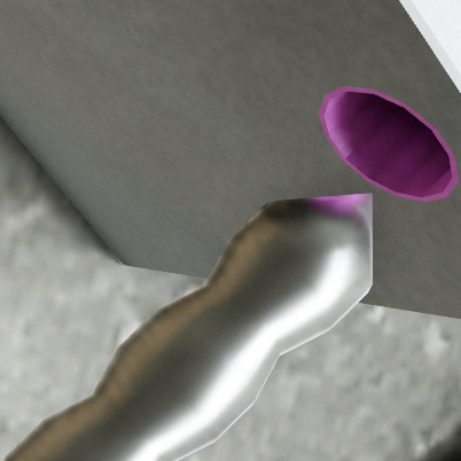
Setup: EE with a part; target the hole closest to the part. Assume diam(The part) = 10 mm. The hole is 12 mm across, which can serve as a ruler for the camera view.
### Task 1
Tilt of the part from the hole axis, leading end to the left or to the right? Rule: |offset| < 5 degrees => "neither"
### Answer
neither
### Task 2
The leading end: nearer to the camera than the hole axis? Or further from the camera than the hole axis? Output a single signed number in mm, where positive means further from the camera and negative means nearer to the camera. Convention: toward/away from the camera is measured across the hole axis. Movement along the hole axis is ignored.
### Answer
-7.2
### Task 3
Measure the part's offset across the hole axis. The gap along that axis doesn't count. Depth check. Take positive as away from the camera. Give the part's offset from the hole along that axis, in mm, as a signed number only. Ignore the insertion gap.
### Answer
-7.2
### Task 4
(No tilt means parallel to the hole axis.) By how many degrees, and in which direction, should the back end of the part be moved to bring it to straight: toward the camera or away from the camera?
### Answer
4°, toward the camera
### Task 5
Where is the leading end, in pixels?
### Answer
(372, 193)
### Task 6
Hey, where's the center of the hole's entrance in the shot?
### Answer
(385, 145)
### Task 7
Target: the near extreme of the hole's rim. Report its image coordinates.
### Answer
(414, 114)
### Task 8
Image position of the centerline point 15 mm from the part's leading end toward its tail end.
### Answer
(231, 329)
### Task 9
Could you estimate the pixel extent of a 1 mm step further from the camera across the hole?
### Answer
6.5
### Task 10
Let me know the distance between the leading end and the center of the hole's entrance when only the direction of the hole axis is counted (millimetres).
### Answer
7.9
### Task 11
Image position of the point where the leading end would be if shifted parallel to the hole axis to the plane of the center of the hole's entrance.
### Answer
(440, 122)
